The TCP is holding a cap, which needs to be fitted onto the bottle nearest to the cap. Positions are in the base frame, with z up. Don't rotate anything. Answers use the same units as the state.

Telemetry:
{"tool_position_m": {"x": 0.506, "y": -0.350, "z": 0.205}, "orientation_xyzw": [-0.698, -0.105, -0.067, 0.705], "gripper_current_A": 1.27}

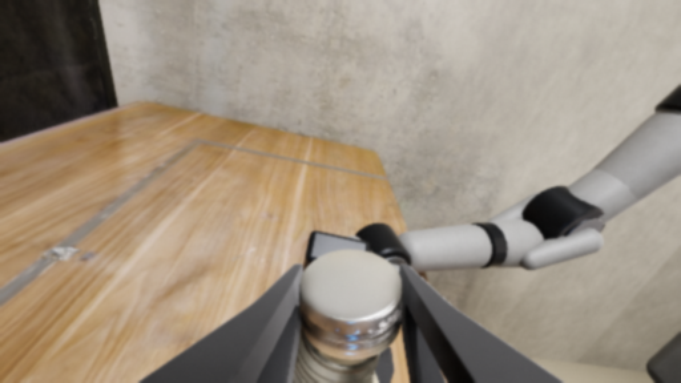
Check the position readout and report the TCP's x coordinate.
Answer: 0.506 m
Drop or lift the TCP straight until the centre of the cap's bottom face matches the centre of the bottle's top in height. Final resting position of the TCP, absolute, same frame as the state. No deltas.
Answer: {"x": 0.506, "y": -0.350, "z": 0.195}
